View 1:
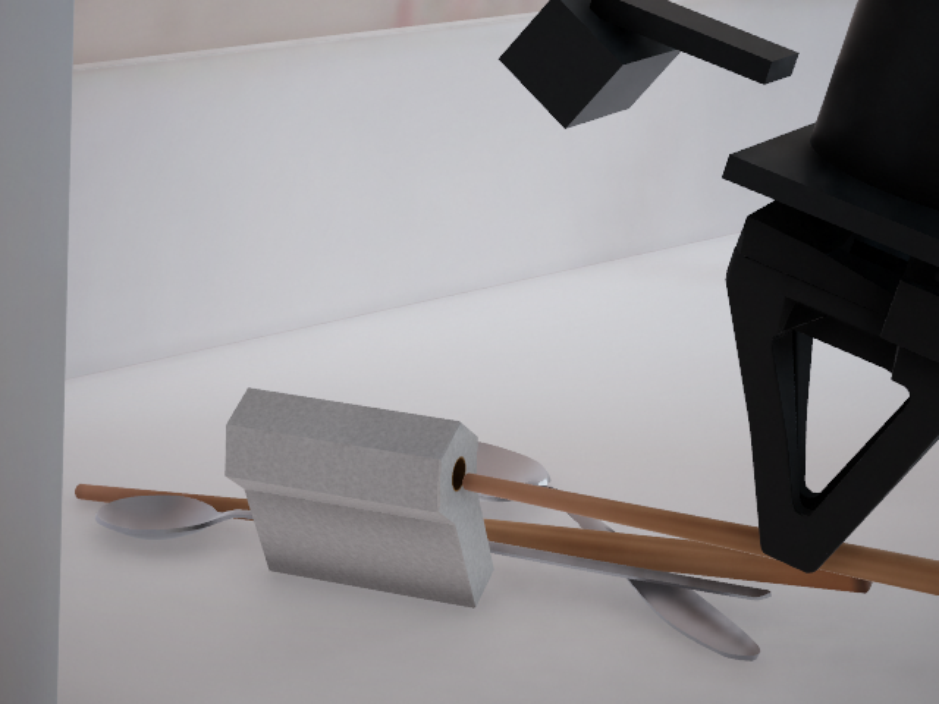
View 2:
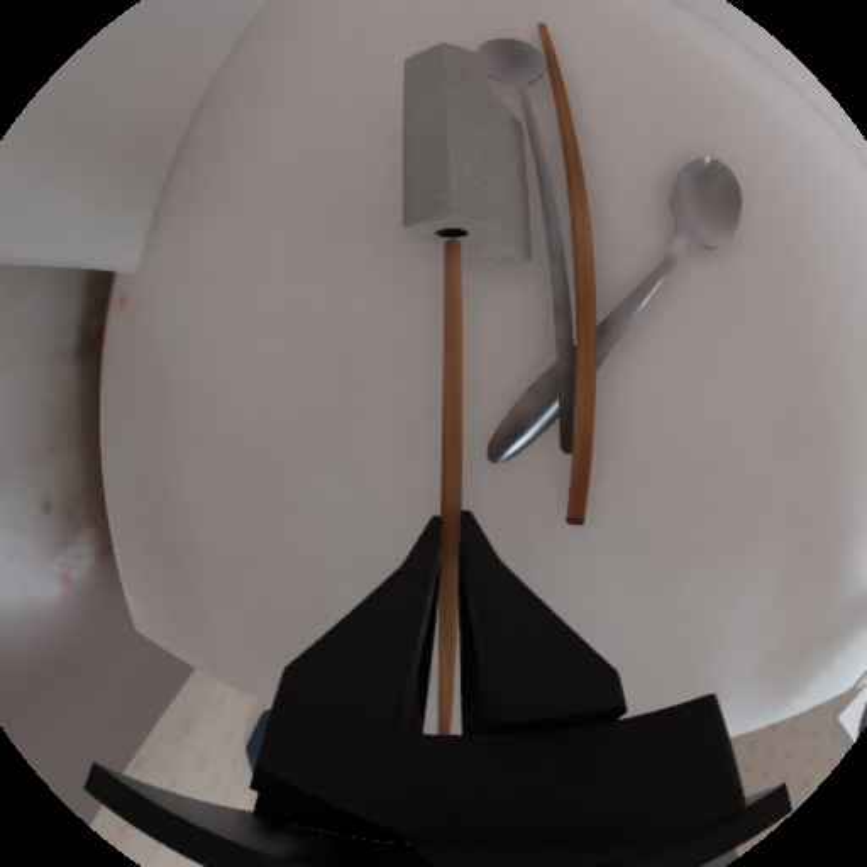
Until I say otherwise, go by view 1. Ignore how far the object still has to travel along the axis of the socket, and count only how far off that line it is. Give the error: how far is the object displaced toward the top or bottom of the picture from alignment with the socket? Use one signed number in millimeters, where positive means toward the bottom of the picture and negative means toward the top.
+1.5 mm
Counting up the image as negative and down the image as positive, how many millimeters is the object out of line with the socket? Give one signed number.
+1.5 mm
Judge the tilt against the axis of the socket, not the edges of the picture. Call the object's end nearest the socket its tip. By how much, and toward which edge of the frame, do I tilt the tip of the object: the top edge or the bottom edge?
2° toward the bottom edge
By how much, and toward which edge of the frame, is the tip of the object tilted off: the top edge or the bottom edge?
2° toward the top edge
